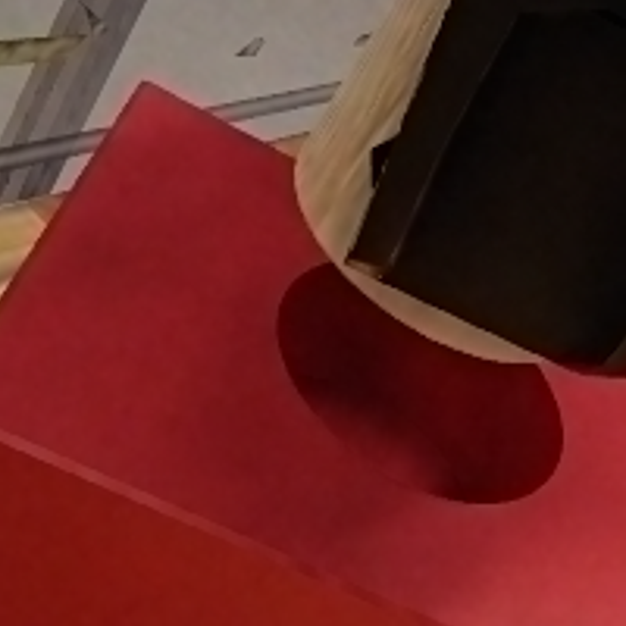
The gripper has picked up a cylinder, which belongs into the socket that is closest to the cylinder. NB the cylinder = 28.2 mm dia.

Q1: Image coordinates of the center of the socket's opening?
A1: [426, 374]
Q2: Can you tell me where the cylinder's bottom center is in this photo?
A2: [445, 241]
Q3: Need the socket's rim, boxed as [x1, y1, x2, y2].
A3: [276, 260, 563, 504]
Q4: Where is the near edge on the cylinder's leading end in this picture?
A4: [387, 316]
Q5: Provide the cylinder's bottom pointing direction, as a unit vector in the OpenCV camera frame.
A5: [-0.55, 0.69, 0.46]
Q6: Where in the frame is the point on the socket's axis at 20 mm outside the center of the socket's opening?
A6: [535, 226]
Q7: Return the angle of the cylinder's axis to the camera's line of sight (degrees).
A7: 59
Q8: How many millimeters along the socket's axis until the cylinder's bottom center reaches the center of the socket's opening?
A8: 18.0 mm
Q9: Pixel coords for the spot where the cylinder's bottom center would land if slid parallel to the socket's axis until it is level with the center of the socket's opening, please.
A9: [348, 381]
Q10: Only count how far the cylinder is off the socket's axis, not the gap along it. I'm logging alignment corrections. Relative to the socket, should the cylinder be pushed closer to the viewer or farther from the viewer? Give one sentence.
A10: It should be pushed farther from the viewer.
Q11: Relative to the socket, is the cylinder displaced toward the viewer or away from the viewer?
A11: Toward the viewer
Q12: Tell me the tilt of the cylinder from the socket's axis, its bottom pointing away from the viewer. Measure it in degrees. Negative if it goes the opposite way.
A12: -1
